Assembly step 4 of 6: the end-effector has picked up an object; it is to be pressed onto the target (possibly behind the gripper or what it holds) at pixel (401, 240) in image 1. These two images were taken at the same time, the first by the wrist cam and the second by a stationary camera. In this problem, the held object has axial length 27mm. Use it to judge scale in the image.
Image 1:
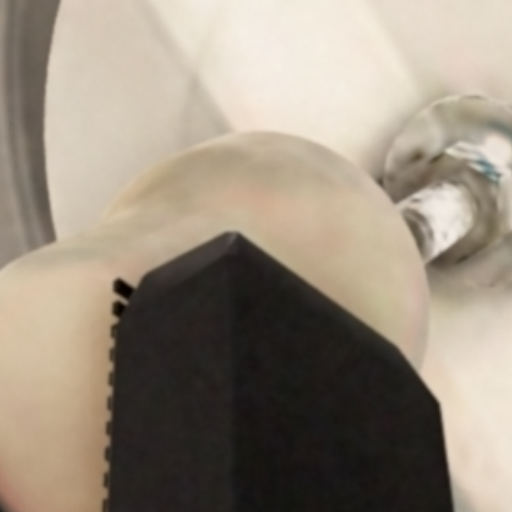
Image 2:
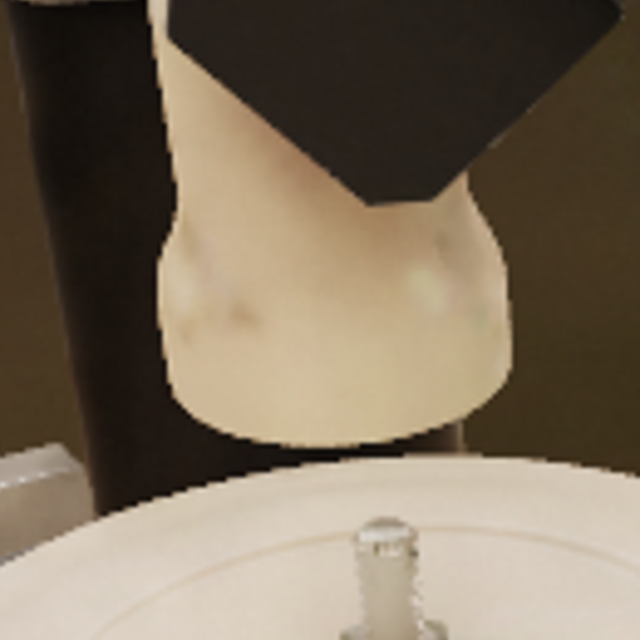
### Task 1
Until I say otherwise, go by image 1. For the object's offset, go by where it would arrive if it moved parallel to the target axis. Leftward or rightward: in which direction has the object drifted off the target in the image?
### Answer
Leftward

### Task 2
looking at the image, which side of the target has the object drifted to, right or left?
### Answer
left
